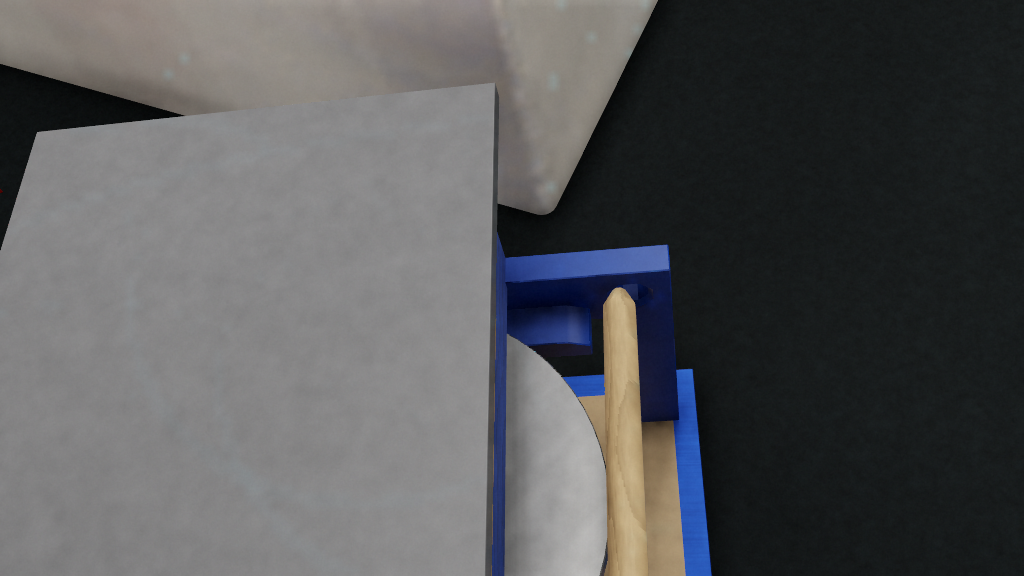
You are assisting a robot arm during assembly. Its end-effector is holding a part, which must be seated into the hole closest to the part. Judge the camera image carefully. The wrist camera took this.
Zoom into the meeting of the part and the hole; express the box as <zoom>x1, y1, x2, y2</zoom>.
<zoom>550, 250, 750, 450</zoom>
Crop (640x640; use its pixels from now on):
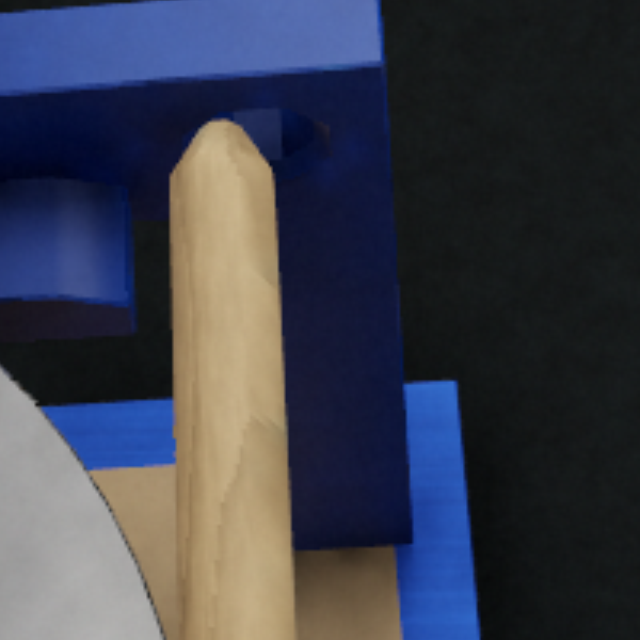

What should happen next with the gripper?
Tilt the part's tail end 14 deg farther from the camera, pivoting on its leading end. Move the part 2.8 mm right and 7.1 mm farther from the camera. Then slide it straight in.
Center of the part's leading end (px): [220, 132]
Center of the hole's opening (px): [256, 145]
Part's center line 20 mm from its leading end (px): [227, 324]
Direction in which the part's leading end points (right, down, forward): [0.05, -0.72, 0.69]
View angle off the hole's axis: 61 deg
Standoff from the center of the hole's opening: 2.6 mm
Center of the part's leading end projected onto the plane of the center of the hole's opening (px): [219, 104]
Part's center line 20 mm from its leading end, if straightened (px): [233, 359]
